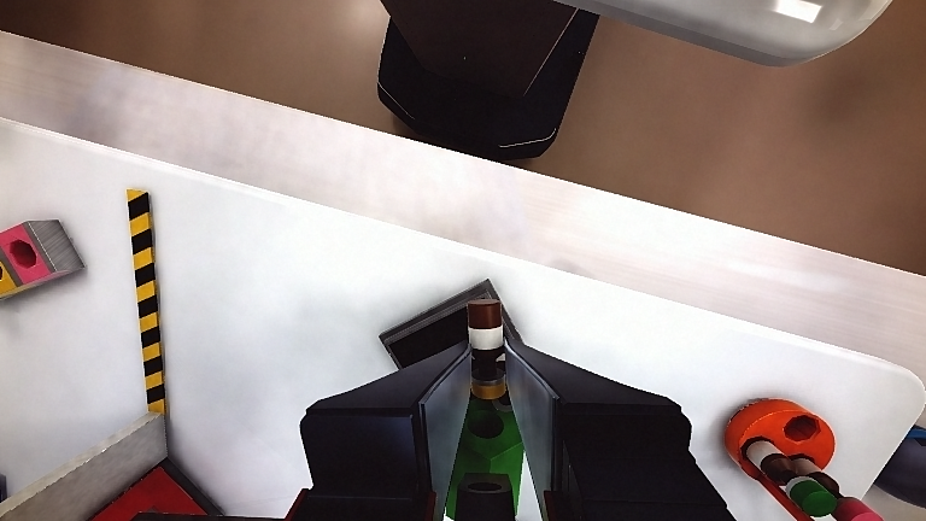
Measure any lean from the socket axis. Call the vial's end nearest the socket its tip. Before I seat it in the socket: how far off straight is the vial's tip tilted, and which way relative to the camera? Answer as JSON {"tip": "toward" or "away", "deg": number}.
{"tip": "toward", "deg": 9}

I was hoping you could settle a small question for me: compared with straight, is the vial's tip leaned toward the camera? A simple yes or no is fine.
Yes

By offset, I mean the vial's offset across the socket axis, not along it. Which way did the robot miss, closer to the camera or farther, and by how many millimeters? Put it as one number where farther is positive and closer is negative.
-4 mm

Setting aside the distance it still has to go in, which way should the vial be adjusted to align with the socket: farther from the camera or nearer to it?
Farther

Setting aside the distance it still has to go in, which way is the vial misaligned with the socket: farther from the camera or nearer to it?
Nearer

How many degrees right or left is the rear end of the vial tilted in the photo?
8° left.

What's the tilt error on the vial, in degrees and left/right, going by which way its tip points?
8° right
